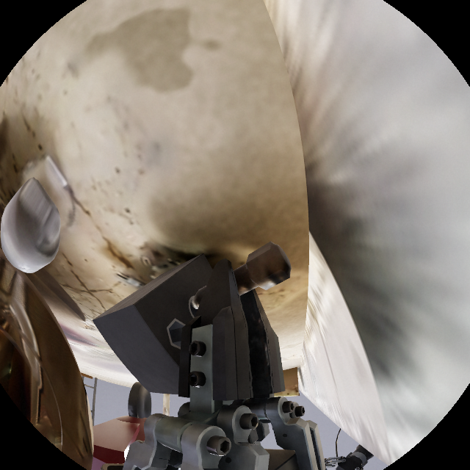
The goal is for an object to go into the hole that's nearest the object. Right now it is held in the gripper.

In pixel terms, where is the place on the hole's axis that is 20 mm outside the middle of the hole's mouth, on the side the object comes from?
[227, 298]
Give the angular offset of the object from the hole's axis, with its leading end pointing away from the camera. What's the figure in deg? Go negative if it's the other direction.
5
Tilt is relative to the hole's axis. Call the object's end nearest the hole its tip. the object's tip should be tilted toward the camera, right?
yes
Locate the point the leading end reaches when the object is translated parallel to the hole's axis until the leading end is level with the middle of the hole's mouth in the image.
[190, 305]
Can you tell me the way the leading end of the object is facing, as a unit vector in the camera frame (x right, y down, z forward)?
[-0.79, 0.52, 0.33]
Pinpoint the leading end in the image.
[194, 304]
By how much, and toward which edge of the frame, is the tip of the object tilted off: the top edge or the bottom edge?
5° toward the bottom edge
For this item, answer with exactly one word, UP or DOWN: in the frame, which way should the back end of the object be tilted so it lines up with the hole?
DOWN
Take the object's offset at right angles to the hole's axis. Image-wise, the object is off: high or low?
High
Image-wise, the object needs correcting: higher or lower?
Lower
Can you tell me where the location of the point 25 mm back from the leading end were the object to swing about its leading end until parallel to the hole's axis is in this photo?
[234, 289]
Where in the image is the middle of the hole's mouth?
[198, 309]
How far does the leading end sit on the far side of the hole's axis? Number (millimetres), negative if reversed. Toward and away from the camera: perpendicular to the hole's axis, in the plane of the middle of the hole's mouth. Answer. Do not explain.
-5.6
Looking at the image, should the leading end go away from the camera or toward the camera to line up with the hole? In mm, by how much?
5.6 mm away
